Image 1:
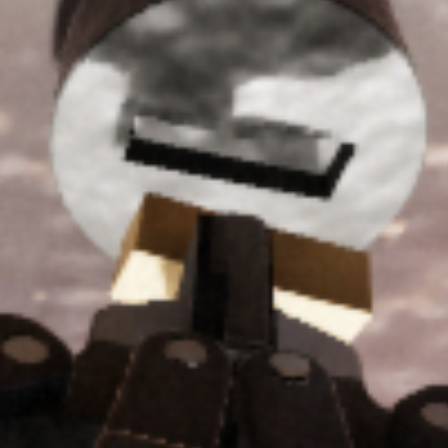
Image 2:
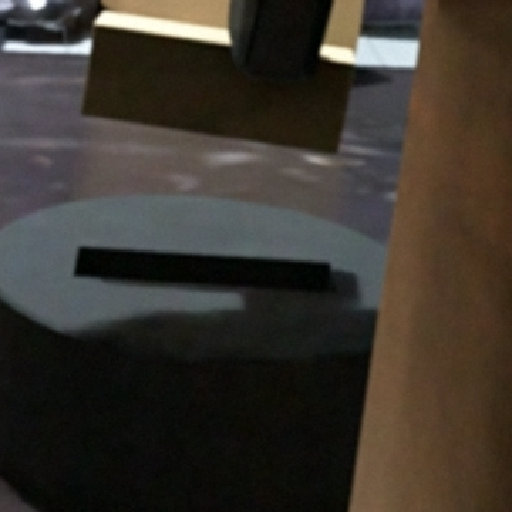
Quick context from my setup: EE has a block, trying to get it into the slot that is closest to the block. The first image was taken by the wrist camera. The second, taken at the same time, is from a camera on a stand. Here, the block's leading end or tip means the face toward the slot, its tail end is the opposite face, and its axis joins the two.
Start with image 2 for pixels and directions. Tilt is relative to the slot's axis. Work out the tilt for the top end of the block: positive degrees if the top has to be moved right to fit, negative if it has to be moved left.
-4°
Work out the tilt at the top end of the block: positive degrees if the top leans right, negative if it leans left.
+4°
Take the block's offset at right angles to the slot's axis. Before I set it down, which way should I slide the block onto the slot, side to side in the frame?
Right
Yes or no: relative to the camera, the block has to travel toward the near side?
Yes
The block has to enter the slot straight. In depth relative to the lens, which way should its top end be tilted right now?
Toward the lens
